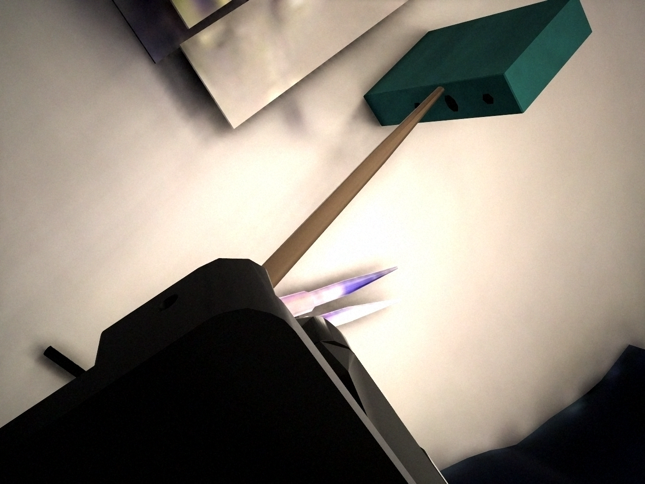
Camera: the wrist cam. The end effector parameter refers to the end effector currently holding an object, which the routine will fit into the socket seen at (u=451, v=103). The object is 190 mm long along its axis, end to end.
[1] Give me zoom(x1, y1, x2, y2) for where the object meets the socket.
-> zoom(370, 30, 500, 160)
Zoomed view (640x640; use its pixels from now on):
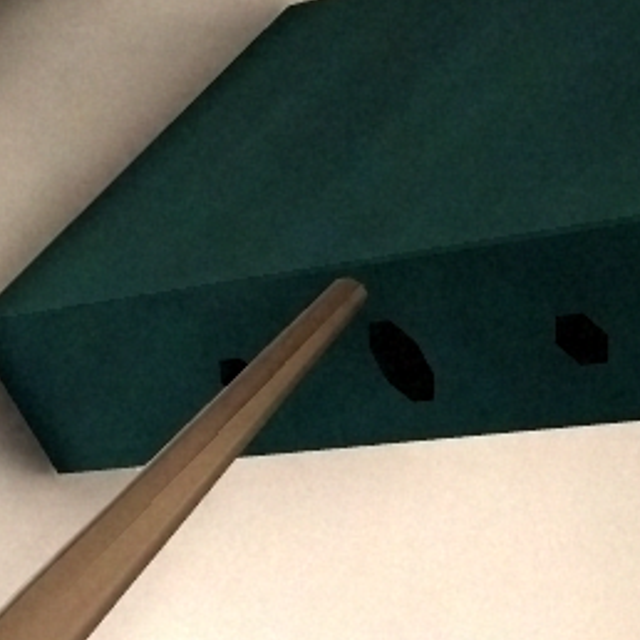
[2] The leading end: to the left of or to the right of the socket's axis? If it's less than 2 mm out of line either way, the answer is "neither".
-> Left
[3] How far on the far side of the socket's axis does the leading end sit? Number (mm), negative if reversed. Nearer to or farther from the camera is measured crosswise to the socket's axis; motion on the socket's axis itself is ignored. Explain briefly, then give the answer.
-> Leading end at (350, 291), socket at (401, 361)
Gap along the axis ≈ 3.5 mm
Pushed straight in, it lands at (379, 260)
Its miss has a component of 57.9 px nearer to the camera
Scale that way ≈ 9.22 px/mm
Offset = 57.9 / 9.22 = 6.3 mm
Answer: -6.3
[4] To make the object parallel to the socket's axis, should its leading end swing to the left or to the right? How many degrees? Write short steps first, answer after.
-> Leading end at (350, 291)
30 mm back along its center line: (91, 573)
If it were straight, that would be at (85, 573)
The difference has a component of 4.1 px to the right
At about 15.53 px/mm, that's 4.1 / 15.53 = 0.3 mm
Its back end leans asin(0.3 / 30) = 1° that way, so its leading end points to the left
Answer: 1 degree right
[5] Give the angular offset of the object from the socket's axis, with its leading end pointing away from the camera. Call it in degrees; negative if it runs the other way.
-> 1
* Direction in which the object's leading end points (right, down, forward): [0.62, -0.69, 0.37]
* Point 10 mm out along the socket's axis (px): (319, 450)
